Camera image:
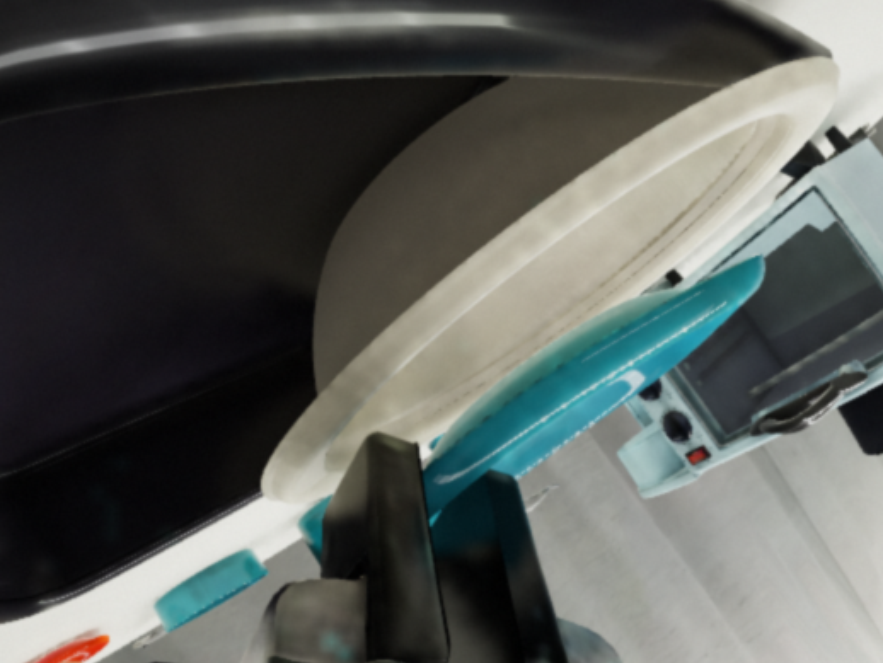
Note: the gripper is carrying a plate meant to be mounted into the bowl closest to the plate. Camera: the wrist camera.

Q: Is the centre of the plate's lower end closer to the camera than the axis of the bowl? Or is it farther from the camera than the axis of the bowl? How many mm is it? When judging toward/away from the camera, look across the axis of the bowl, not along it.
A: Unclear from this view: probably between 21.0 mm closer and 7.0 mm closer. I'd look again from closer, or from another side.

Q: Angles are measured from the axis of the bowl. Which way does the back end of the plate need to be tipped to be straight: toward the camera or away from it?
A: The back end needs to be tipped away from the camera.

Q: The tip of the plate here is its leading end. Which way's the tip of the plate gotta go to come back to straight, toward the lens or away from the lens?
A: Toward
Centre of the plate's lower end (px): [543, 379]
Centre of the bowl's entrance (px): [576, 312]
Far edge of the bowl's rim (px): [581, 336]
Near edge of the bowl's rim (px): [560, 242]
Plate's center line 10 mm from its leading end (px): [570, 417]
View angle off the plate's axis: 81°
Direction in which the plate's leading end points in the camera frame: [-0.57, -0.78, 0.26]
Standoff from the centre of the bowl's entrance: 8.9 mm
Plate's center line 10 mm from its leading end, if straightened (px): [571, 417]
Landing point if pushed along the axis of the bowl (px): [519, 345]
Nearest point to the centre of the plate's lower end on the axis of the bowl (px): [598, 342]
